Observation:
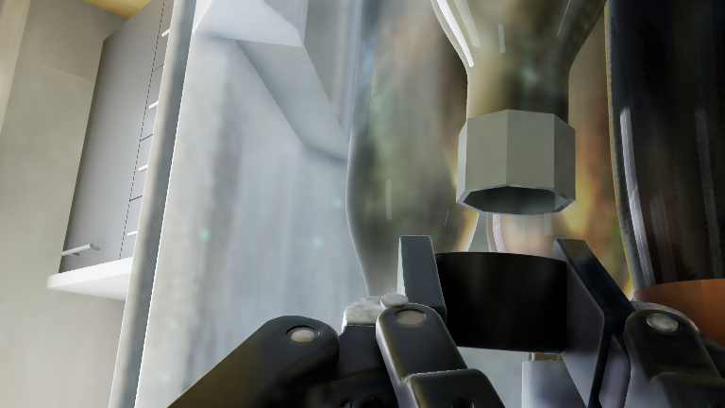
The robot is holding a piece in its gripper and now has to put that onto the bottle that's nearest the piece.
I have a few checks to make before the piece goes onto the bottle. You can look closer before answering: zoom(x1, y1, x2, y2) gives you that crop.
zoom(370, 130, 630, 390)
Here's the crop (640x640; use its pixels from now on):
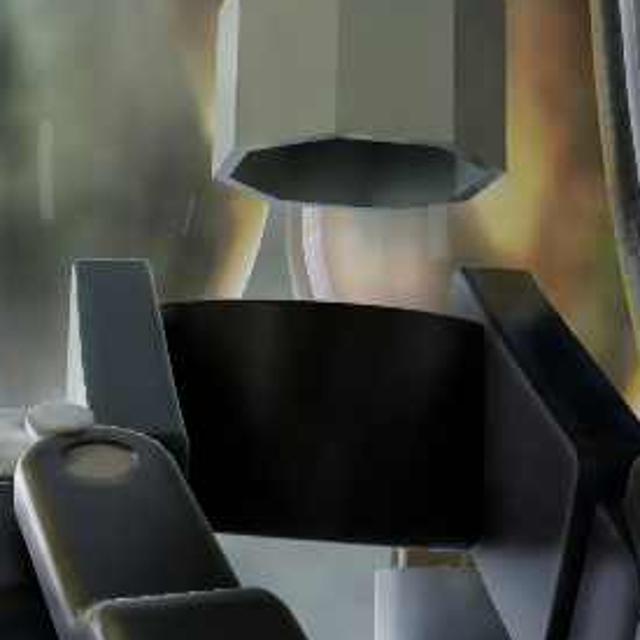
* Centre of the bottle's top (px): (353, 176)
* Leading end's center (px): (314, 317)
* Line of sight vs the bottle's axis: 75 degrees
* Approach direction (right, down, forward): [0.07, -0.96, 0.26]
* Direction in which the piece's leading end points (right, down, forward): [0.07, -0.98, 0.16]
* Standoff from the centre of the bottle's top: 11.3 mm
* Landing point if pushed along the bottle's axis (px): (317, 197)
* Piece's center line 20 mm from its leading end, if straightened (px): (310, 539)

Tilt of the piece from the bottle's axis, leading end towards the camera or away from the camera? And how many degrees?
Towards, 5 degrees

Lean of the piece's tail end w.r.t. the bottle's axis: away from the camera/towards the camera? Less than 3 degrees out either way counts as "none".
Away

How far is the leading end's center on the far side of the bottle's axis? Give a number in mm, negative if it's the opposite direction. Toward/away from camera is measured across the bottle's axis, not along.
7.5

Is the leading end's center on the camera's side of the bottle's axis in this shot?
No

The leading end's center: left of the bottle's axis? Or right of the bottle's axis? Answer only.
Left
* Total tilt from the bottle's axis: 6 degrees
